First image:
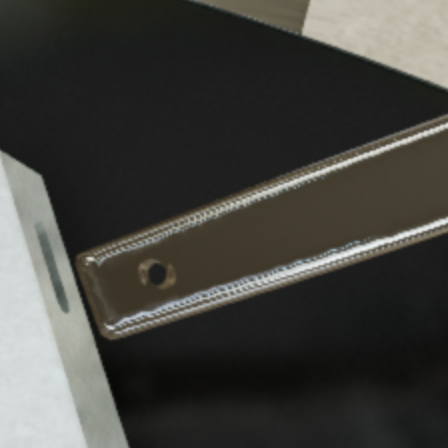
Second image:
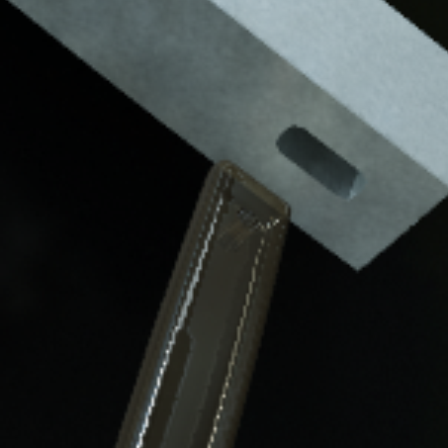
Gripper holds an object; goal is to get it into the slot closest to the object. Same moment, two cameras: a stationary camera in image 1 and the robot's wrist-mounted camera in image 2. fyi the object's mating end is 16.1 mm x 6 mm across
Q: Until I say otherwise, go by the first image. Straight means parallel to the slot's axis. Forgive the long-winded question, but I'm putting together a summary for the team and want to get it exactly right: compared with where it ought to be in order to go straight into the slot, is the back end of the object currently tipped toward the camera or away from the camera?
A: Toward
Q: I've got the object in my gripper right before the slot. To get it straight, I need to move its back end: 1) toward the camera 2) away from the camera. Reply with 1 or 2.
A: 2
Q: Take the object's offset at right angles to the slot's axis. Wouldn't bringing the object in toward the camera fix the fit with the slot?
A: Yes
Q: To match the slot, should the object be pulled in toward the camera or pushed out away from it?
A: Pulled in
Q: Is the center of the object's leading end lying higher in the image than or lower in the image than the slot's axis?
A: Lower
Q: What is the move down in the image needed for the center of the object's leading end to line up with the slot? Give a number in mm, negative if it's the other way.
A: -7.4
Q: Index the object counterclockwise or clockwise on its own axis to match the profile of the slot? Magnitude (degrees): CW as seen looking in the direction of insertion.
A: 0.8° counterclockwise
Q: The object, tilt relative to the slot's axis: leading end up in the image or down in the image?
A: Down
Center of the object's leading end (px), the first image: (88,298)
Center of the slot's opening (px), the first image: (51,263)
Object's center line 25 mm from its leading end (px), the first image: (220,251)
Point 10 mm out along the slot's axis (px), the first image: (105,247)
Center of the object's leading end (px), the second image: (250,187)
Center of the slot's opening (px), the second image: (321,162)
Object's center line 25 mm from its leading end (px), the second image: (226,272)
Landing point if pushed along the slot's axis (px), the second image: (253,181)
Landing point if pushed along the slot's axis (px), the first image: (79,301)
